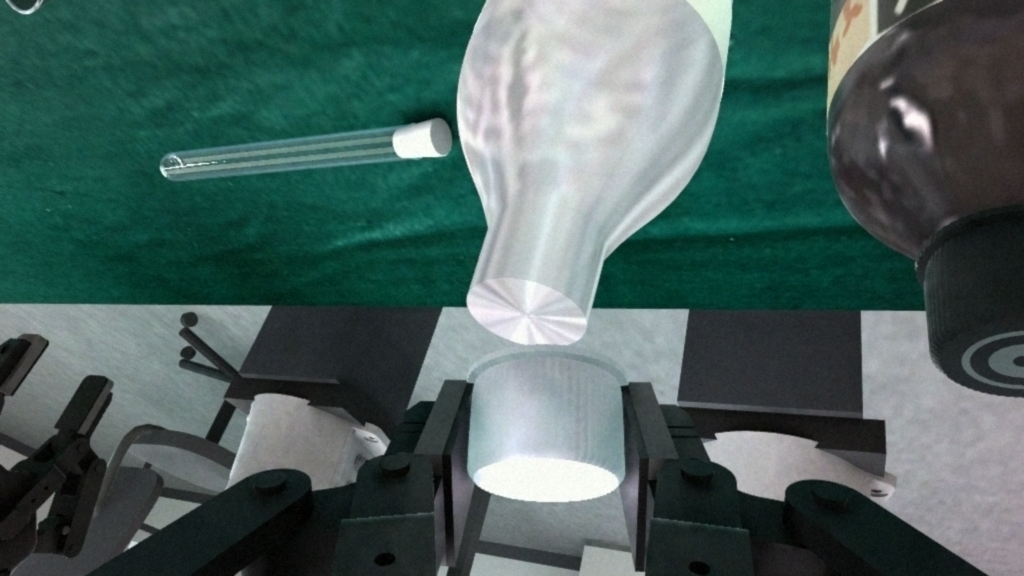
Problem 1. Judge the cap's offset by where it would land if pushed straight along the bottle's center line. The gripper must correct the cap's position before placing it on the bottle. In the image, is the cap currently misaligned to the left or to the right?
To the right
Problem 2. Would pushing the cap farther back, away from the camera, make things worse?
Yes
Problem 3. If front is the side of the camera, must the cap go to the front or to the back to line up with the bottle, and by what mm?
To the front, 10 mm.
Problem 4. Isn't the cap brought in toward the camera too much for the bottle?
No
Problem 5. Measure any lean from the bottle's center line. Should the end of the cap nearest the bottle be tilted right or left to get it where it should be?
right
